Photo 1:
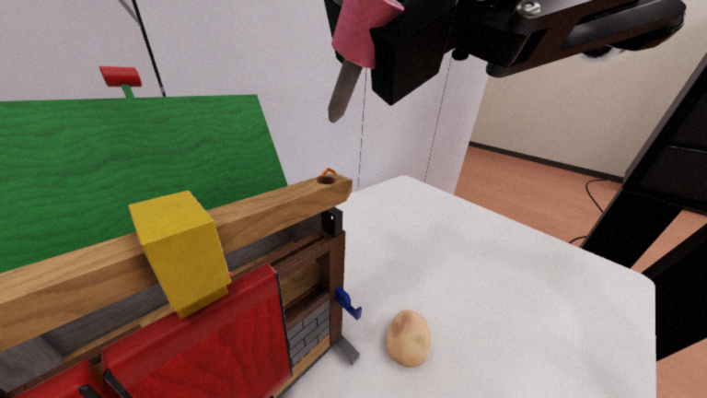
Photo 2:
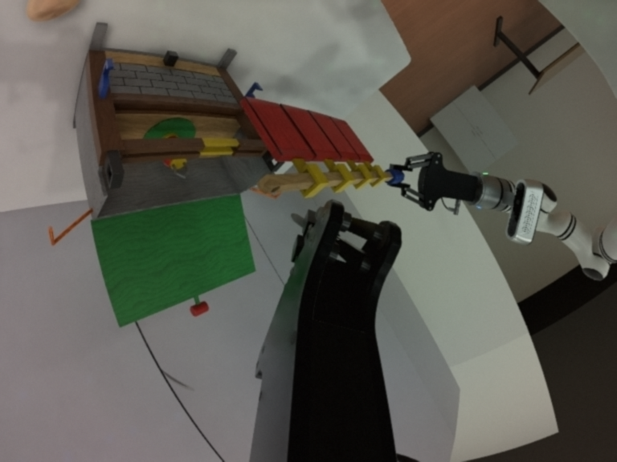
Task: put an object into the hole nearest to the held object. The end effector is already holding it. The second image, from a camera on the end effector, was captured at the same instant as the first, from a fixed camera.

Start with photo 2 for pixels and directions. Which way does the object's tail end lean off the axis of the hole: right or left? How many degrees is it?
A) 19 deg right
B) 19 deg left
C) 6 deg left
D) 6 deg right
A
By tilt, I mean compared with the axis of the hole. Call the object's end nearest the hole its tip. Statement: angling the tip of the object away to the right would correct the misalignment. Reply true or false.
true
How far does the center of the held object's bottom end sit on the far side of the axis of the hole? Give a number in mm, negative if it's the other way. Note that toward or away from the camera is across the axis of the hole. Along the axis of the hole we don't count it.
-2.0
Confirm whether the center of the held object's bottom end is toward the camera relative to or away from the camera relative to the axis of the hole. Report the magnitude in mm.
toward, 2.0 mm
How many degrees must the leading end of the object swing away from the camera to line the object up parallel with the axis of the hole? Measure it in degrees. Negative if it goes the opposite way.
-18
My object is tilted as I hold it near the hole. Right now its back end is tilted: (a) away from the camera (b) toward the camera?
b
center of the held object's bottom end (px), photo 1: (332, 121)
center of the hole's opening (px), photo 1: (326, 180)
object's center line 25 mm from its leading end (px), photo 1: (365, 29)
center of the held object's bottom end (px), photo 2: (291, 214)
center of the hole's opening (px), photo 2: (275, 189)
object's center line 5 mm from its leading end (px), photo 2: (297, 218)
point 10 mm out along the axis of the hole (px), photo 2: (283, 202)
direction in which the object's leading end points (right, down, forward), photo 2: [-0.72, -0.54, 0.43]
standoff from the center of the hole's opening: 20.0 mm
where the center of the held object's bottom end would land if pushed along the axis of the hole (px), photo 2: (275, 188)
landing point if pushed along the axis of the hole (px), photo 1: (331, 180)
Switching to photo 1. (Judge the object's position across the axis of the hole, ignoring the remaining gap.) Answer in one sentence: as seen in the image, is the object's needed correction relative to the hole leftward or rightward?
Its needed correction is leftward.
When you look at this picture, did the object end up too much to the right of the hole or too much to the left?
right
